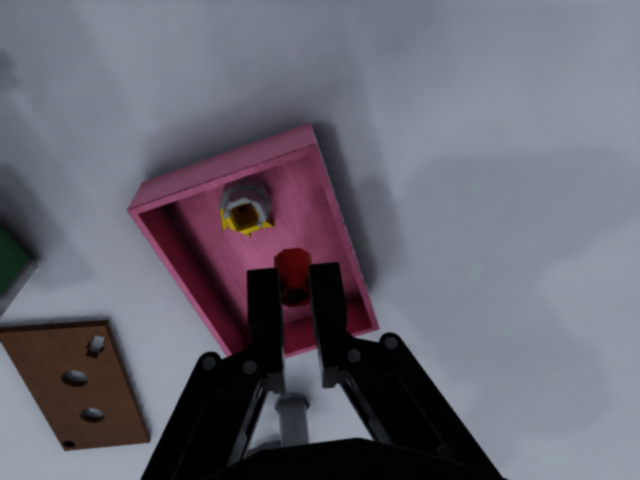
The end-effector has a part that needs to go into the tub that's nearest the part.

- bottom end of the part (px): (303, 264)
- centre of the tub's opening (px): (270, 278)
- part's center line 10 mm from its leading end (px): (306, 289)
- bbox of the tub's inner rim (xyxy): [136, 152, 373, 368]
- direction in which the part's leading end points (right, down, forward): [-0.12, -0.75, 0.65]
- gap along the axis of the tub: 2.96 cm
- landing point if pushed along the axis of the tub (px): (297, 219)
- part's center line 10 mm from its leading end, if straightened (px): (305, 283)
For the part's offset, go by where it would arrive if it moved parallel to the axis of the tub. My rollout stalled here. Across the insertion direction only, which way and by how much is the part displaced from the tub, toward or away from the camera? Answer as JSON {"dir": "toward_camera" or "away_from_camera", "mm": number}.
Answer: {"dir": "toward_camera", "mm": 27.9}
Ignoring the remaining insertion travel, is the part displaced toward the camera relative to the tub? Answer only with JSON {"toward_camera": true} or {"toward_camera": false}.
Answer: {"toward_camera": true}
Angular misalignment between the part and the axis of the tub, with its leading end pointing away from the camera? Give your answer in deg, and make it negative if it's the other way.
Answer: -16
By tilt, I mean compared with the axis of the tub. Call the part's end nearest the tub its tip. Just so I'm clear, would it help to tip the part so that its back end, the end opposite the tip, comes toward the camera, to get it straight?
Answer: Yes
